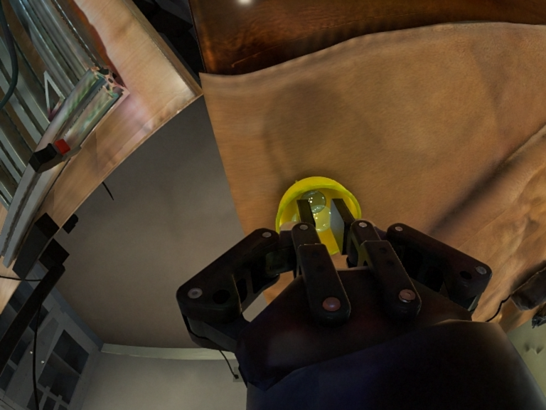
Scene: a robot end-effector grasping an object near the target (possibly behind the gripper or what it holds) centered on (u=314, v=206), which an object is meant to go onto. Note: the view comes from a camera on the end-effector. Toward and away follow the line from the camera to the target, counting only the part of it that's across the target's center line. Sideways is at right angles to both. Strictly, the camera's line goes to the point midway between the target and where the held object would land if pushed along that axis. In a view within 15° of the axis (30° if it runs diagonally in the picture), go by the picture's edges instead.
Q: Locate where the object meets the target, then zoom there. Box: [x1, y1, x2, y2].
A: [260, 180, 360, 280]
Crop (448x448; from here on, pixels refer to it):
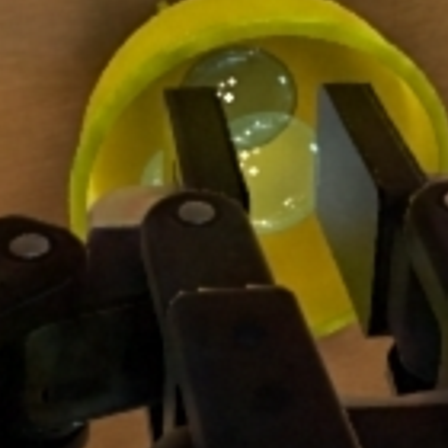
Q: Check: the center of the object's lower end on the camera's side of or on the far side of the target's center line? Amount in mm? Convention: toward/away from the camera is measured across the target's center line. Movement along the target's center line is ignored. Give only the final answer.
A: Camera's side, 0.1 mm
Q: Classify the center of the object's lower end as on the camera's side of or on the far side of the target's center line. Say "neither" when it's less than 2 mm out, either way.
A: neither
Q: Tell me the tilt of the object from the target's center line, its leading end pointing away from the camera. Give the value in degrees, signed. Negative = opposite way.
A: +3
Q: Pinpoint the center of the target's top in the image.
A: (243, 117)
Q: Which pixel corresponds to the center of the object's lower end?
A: (260, 166)
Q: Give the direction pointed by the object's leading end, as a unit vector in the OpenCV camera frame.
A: [-0.01, -0.43, 0.90]
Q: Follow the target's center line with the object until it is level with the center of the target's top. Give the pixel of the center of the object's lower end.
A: (243, 116)
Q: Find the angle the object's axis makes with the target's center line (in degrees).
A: 3°
